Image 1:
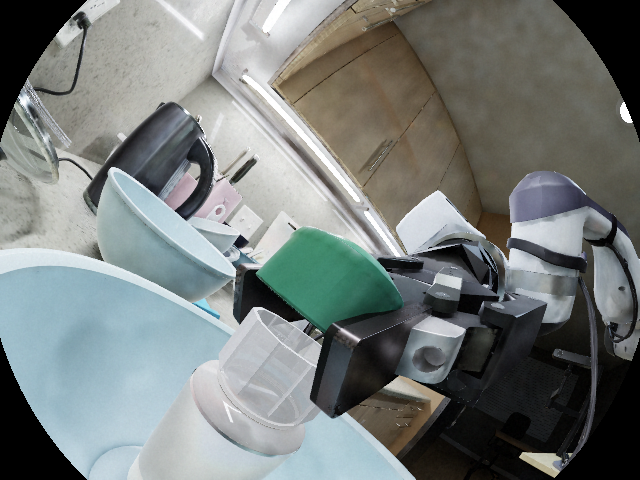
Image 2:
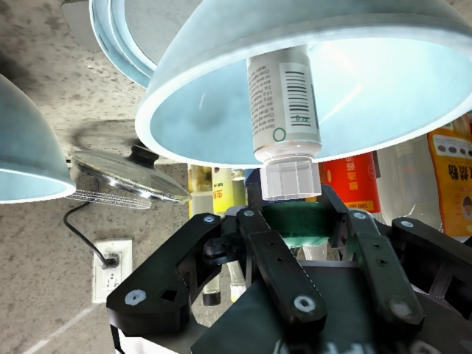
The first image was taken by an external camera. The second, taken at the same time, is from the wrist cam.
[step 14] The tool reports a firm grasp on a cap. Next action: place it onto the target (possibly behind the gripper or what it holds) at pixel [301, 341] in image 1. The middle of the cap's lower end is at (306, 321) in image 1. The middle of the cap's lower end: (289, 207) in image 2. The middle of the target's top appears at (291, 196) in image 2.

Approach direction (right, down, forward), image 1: [-0.59, 0.78, -0.21]
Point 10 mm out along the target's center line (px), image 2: (293, 214)
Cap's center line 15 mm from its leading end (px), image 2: (292, 232)
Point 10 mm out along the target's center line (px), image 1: (322, 315)
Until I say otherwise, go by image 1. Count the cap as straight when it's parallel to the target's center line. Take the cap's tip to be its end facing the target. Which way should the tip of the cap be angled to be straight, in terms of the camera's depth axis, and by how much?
Away from the camera, 7°
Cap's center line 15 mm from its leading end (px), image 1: (339, 283)
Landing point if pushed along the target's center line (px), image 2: (288, 197)
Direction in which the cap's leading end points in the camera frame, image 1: [-0.65, 0.70, -0.31]
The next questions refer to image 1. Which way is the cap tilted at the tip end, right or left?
Left
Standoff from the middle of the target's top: 5.9 mm
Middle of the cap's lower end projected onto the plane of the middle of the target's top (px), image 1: (294, 336)
